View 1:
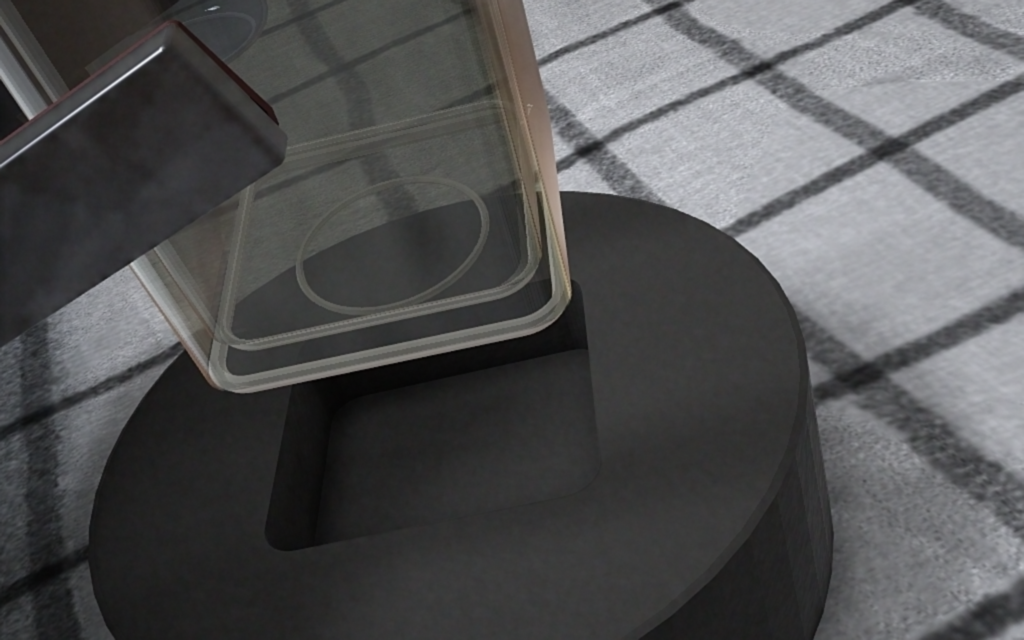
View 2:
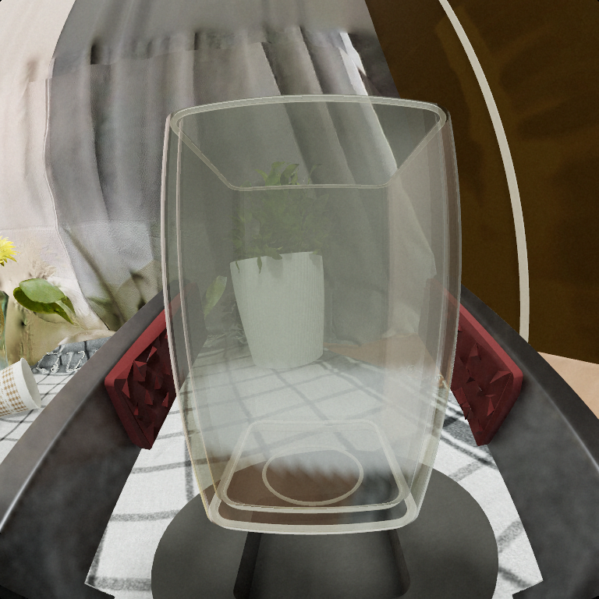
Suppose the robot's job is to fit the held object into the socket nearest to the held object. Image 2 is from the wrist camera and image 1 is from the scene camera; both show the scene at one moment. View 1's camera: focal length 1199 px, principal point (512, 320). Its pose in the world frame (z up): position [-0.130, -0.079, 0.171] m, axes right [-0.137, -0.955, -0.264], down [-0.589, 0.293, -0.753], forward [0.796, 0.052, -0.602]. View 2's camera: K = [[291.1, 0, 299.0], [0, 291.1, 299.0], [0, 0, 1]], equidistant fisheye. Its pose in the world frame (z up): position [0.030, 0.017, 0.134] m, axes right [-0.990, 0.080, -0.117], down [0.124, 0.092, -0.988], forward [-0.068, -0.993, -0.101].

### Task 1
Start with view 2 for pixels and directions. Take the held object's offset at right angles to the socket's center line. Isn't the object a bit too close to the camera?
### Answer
No

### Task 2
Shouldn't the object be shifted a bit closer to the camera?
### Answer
Yes

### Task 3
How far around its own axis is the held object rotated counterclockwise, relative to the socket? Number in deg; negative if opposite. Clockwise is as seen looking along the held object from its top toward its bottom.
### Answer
+0.3

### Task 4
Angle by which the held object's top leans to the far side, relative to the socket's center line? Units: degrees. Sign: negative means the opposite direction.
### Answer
+0.9

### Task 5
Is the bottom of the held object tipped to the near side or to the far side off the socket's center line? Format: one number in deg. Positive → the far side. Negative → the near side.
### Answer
-0.9

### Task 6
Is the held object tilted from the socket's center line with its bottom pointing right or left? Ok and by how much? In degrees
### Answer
left, 5.7 deg
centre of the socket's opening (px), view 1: (433, 402)
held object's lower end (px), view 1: (392, 244)
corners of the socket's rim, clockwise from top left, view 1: (301, 335), (580, 271), (603, 488), (259, 557)
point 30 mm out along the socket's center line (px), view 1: (375, 266)
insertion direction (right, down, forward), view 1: [0.26, 0.75, 0.60]
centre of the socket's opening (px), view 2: (320, 543)
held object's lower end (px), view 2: (312, 472)
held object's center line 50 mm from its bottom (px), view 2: (312, 313)
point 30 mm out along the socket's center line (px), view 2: (312, 488)
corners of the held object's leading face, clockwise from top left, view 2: (245, 429), (380, 427), (422, 526), (202, 527)
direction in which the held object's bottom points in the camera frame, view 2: [0.02, 1.00, 0.08]
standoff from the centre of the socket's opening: 3.34 cm
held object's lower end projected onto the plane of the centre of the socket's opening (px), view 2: (321, 535)
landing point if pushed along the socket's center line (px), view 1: (455, 398)

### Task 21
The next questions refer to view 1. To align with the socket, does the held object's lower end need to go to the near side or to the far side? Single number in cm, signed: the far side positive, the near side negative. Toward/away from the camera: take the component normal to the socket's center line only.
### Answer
+0.15

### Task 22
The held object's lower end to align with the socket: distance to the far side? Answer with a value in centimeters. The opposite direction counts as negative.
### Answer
+0.15
